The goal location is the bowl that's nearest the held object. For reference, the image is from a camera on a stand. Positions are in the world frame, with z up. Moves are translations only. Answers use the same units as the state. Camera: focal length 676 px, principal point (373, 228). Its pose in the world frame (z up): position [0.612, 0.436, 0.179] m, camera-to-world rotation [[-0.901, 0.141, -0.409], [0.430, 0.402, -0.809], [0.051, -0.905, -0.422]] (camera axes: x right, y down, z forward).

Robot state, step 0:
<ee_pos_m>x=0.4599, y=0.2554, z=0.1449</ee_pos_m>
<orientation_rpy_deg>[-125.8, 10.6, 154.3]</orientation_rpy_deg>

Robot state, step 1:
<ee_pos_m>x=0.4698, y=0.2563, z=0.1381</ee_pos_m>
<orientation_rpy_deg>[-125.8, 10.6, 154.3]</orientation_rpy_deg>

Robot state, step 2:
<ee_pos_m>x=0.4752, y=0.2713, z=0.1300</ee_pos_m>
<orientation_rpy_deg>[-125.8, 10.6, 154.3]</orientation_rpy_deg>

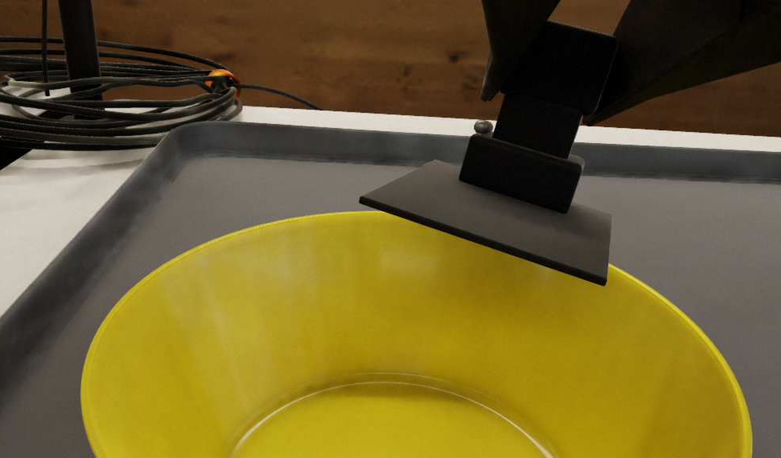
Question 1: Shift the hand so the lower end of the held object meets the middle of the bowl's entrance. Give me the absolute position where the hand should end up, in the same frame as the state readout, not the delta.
x=0.4994, y=0.2696, z=0.0946
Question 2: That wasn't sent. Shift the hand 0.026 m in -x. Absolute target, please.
x=0.4492, y=0.2713, z=0.1300
